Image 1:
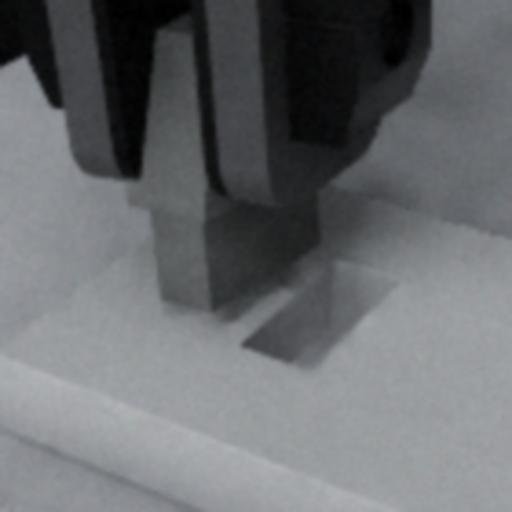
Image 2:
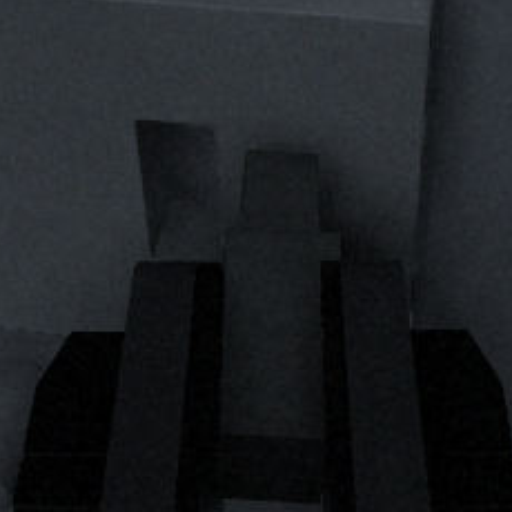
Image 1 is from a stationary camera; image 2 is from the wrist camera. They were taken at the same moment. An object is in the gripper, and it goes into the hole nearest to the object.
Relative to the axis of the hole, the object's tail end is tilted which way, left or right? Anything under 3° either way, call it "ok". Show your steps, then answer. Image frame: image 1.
Leading end at (242, 270)
10 mm back along its center line: (234, 178)
If it were straight, that would be at (245, 182)
The difference has a component of 11.4 px left
At about 10.33 px/mm, that's 11.4 / 10.33 = 1.1 mm
Its tail end leans asin(1.1 / 10) = 6° that way, so its leading end points right
Answer: Left

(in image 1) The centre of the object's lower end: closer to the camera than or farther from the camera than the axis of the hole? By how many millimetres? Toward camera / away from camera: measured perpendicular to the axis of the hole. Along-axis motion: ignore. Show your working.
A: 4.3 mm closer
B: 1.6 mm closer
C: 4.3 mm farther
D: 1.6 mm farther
Image 1: leading end at (242, 270), hole at (323, 310)
Image 2: leading end at (273, 218), hole at (181, 197)
Let g be the gap along the axis, d the offset away from image 1's camera, and s the offset to the right in image 1
s ≈ -8.2 mm
In image 1 it looks 3.5 mm out along the axis: 0.84 g + 0.53 d + 0.02 s = 3.5
In image 2 it looks 8.9 mm across the axis (right is positive): 0.68 d - 0.73 s = 8.9
Solving: g = 1.7 mm, d = 4.3 mm
Answer: C

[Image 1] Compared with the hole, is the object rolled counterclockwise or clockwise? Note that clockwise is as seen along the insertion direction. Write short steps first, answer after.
Across its leading end, its midline runs from (217, 264) to (268, 277)
Matched to the hole, that would run from (215, 265) to (270, 276)
So it's rolled about 7° clockwise
Answer: Clockwise

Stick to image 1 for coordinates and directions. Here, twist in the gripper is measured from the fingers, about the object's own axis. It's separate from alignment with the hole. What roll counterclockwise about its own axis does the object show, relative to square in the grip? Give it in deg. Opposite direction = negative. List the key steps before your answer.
Across its leading end, its midline runs from (217, 264) to (268, 277)
Square in the fingers, that would run from (215, 265) to (270, 276)
So it's rolled about 6° clockwise
Answer: -6

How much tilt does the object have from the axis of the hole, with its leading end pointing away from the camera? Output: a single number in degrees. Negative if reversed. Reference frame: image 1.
-5

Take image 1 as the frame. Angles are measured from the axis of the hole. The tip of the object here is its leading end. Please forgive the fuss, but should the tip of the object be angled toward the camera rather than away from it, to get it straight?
No
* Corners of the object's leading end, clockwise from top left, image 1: (159, 299), (271, 231), (321, 244), (211, 314)
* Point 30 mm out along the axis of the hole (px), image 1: (344, 20)
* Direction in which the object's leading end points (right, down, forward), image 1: [0.07, 0.85, 0.52]
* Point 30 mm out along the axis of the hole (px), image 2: (100, 481)
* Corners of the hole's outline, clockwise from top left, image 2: (133, 120), (215, 127), (225, 268), (151, 260)
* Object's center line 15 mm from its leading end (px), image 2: (271, 354)
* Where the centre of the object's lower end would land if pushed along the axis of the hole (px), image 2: (275, 205)
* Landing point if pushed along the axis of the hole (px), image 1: (242, 284)
